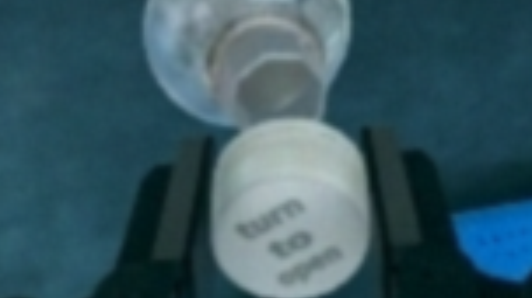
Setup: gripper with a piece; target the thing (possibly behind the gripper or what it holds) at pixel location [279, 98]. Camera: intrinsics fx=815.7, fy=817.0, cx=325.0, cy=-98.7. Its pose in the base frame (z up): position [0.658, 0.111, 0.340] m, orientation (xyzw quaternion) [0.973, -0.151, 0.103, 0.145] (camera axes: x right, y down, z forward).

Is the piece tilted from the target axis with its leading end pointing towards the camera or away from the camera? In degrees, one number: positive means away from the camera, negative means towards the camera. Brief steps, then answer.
Leading end at (290, 181)
10 mm back along its center line: (290, 217)
If it were straight, that would be at (301, 211)
The difference has a component of 1.5 px away from the camera
At about 4.41 px/mm, that's 1.5 / 4.41 = 0.3 mm
Its back end leans asin(0.3 / 10) = 2° that way, so its leading end points towards the camera
Answer: -2
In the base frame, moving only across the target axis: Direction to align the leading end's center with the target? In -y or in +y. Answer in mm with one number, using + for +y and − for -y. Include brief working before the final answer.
Move right ≈ 4.1 mm, along [1.00, 0.03, 0.00]
Move away from the camera ≈ 1.3 mm, along [0.03, -1.00, 0.00]
y: 4.1 × 0.03 + 1.3 × -1.0 = -1.2 mm
Answer: -1.2
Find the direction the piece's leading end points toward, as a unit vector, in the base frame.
[0.22, 0.04, -0.97]
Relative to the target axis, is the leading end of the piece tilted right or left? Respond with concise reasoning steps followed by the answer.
Leading end at (290, 181)
10 mm back along its center line: (290, 217)
If it were straight, that would be at (301, 211)
The difference has a component of 12.0 px left
At about 5.33 px/mm, that's 12.0 / 5.33 = 2.3 mm
Its back end leans asin(2.3 / 10) = 13° that way, so its leading end points right
Answer: right
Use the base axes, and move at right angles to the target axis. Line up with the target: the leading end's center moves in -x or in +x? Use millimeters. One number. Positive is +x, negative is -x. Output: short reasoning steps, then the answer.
Move right ≈ 4.1 mm, along [1.00, 0.03, 0.00]
Move away from the camera ≈ 1.3 mm, along [0.03, -1.00, 0.00]
x: 4.1 × 1.0 + 1.3 × 0.03 = 4.1 mm
Answer: 4.1
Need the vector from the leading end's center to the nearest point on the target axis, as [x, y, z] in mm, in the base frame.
[4.1, -1.1, 0.0]
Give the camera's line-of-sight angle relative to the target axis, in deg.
30 degrees
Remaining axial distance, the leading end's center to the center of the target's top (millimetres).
34.1 mm
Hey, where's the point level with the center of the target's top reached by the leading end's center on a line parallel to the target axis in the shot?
(261, 100)
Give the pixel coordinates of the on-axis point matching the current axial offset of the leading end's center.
(311, 178)
